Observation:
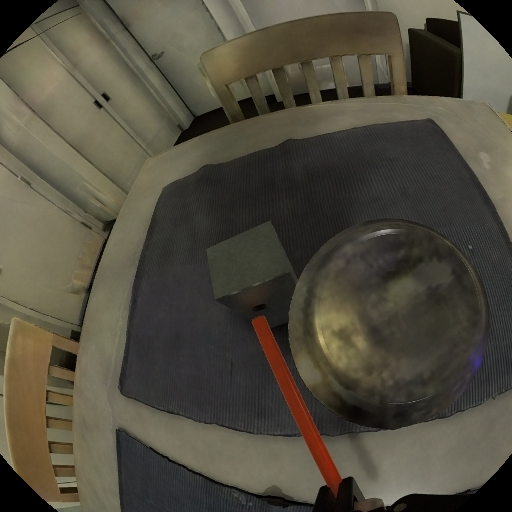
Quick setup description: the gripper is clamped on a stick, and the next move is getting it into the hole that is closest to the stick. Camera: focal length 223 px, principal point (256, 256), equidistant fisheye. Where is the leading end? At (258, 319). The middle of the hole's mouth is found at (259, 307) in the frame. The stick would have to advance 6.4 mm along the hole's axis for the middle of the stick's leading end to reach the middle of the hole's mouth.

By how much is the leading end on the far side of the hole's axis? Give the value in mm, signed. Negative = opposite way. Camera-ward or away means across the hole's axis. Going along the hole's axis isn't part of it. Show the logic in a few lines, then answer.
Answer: Leading end at (258, 319), hole at (259, 307)
Gap along the axis ≈ 6.4 mm
Pushed straight in, it lands at (255, 309)
Its miss has a component of 0.1 px away from the camera
Scale that way ≈ 0.55 px/mm
Offset = 0.1 / 0.55 = 0.2 mm
So: 0.2
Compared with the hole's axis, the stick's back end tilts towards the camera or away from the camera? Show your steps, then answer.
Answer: If it were straight, the stick would be seen about 74° from end-on
It's seen about 70° from end-on
Its back end leans 74 - 70 = 4° towards the camera, so its leading end points away from the camera
So: towards
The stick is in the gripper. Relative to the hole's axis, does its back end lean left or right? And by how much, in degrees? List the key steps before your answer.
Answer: Leading end at (258, 319)
50 mm back along its center line: (294, 399)
If it were straight, that would be at (282, 403)
The difference has a component of 12.2 px right
At about 1.95 px/mm, that's 12.2 / 1.95 = 6.3 mm
Its back end leans asin(6.3 / 50) = 7° that way, so its leading end points left
So: 7° right
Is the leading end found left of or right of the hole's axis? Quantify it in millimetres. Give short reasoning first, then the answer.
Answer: Leading end at (258, 319), hole at (259, 307)
Gap along the axis ≈ 6.4 mm
Pushed straight in, it lands at (255, 309)
Its miss has a component of 4.3 px left
Scale that way ≈ 1.71 px/mm
Offset = 4.3 / 1.71 = 2.5 mm
So: 2.5 mm left
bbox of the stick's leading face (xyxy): [251, 315, 264, 322]
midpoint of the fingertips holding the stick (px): (343, 494)
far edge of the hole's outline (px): (260, 310)
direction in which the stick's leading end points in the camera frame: [-0.37, -0.74, 0.57]
